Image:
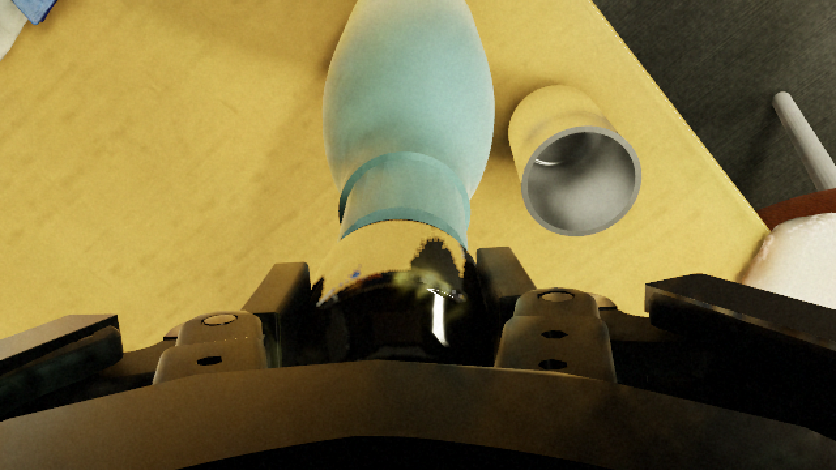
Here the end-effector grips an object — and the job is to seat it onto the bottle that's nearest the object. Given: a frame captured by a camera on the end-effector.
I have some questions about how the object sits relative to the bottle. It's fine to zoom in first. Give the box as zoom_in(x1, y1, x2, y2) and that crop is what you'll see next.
zoom_in(210, 110, 530, 430)
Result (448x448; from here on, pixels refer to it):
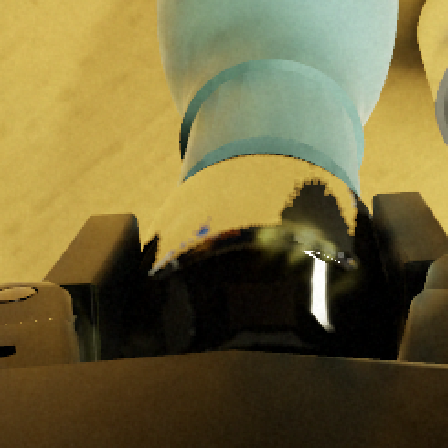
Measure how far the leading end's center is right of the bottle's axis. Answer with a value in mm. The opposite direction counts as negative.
0
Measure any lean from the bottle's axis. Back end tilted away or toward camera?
toward
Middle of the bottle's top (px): [267, 224]
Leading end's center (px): [264, 262]
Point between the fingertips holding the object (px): [259, 270]
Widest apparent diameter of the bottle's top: 192 px
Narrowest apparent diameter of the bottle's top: 166 px
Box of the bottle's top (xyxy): [171, 137, 362, 303]
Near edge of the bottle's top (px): [270, 136]
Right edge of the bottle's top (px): [363, 228]
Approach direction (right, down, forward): [0.00, -0.45, 0.89]
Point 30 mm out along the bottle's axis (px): [262, 329]
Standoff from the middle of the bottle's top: 13 mm
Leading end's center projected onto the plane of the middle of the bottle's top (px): [266, 222]
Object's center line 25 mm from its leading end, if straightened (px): [260, 360]
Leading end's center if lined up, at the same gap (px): [265, 264]
